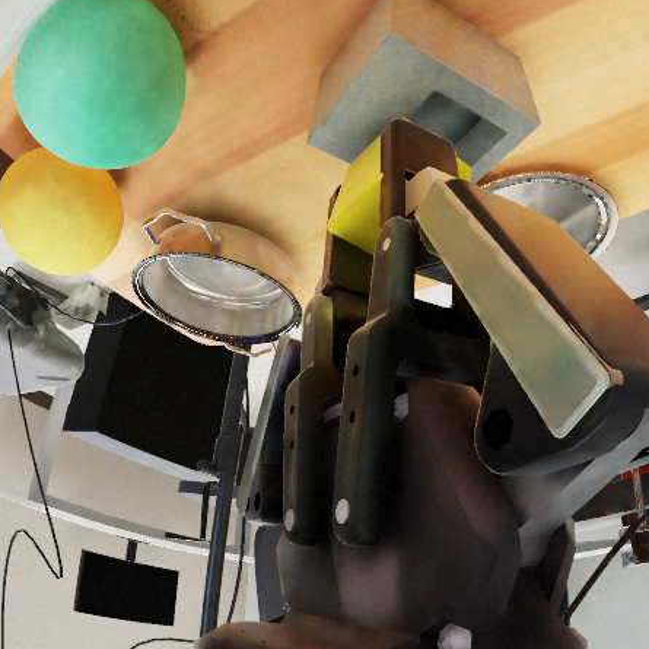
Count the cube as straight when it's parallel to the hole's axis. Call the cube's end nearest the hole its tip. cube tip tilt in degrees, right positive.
8.6
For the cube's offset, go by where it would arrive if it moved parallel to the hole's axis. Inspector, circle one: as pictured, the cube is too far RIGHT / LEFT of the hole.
Left
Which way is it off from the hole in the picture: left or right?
Left
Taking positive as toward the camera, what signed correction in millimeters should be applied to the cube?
+2.8 mm
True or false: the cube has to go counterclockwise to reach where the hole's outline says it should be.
True.
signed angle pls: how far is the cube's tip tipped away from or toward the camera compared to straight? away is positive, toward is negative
+5.8°
